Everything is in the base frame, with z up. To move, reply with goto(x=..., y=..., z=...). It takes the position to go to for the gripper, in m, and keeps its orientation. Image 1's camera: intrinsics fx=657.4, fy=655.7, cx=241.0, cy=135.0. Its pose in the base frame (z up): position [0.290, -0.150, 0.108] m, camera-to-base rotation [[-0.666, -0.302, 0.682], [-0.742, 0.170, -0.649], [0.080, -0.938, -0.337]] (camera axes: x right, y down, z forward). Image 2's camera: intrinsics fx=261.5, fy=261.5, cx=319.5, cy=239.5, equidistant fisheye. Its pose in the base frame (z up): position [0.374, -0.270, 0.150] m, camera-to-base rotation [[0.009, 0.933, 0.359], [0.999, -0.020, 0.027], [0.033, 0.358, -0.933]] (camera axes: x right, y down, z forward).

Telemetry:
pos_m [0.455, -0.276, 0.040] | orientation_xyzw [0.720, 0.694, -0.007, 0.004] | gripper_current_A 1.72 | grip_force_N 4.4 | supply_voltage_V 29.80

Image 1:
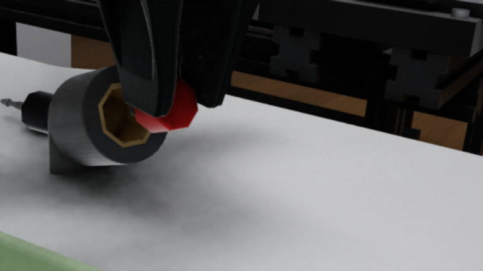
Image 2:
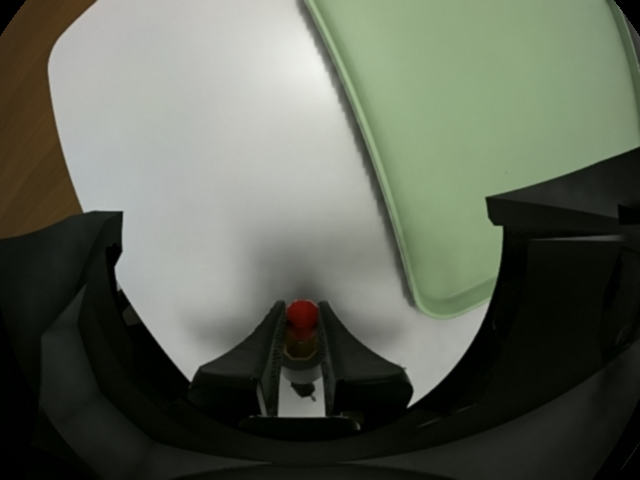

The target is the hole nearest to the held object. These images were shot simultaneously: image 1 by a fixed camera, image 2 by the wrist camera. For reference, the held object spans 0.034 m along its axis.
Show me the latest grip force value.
4.4 N

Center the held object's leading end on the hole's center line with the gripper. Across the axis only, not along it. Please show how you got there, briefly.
Now at [0.455, -0.276, 0.040]
Move by [0.000, 0.000, -0.001]
x: 0.455 + 0.000 = 0.455
y: -0.276 + 0.000 = -0.276
z: 0.040 - 0.001 = 0.039
Final answer: goto(x=0.455, y=-0.276, z=0.039)
